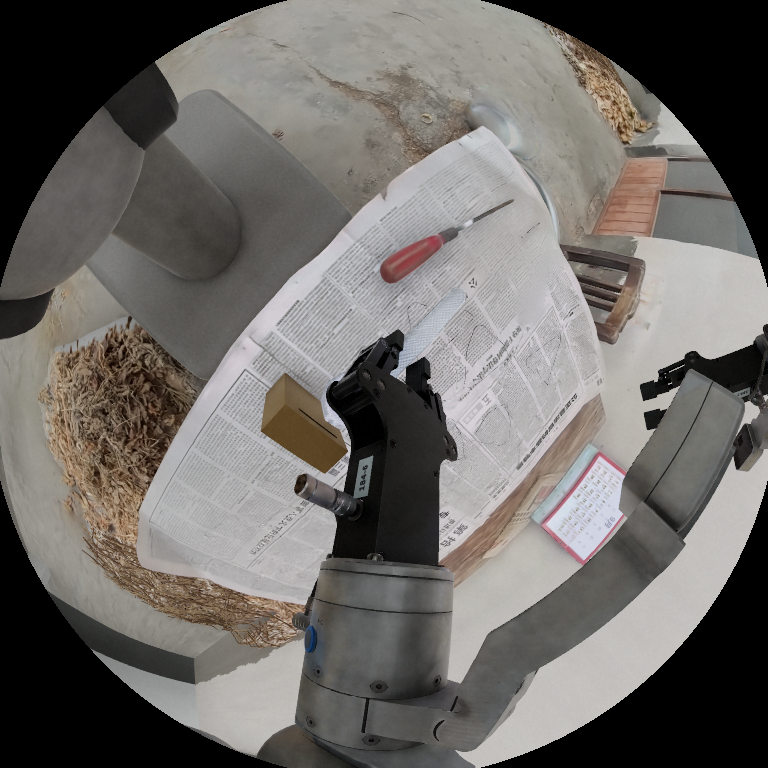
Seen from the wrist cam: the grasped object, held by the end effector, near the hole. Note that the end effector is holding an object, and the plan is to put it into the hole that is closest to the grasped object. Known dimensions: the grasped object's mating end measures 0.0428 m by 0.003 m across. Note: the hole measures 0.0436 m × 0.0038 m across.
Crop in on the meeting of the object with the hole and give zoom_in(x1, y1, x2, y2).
zoom_in(250, 260, 480, 490)
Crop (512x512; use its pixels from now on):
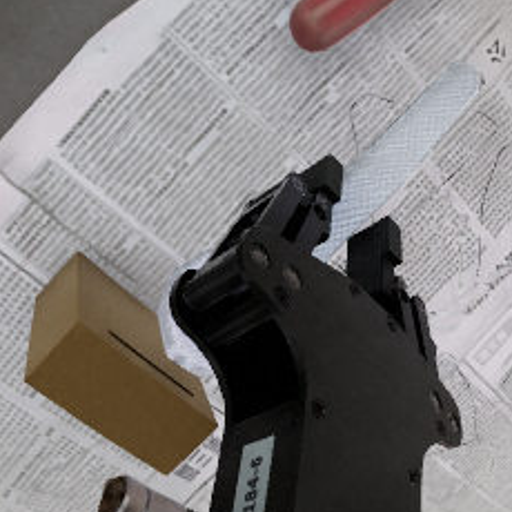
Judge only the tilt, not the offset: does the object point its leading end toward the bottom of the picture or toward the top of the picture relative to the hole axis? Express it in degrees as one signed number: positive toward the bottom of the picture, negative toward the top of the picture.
0
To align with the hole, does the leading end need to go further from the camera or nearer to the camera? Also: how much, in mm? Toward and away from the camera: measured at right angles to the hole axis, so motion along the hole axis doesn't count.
Can't tell exactly from this view: probably between 6.0 mm further and 18.0 mm further. I'd look again from closer, or from another side.
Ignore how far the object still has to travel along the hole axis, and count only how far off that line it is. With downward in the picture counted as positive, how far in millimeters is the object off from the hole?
+7.3 mm
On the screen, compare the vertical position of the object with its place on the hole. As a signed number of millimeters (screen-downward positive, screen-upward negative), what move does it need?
-7.3 mm
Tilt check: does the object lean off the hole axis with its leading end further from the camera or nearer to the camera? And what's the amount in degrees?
6° further
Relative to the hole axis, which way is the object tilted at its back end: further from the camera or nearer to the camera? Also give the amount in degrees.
6° nearer
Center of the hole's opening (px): (152, 365)
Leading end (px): (180, 365)
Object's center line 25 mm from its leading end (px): (227, 317)
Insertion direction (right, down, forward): [-0.71, 0.71, 0.02]
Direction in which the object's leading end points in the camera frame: [-0.71, 0.70, 0.12]
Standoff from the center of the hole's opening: 9.3 mm
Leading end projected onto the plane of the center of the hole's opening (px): (162, 383)
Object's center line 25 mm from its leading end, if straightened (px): (228, 316)
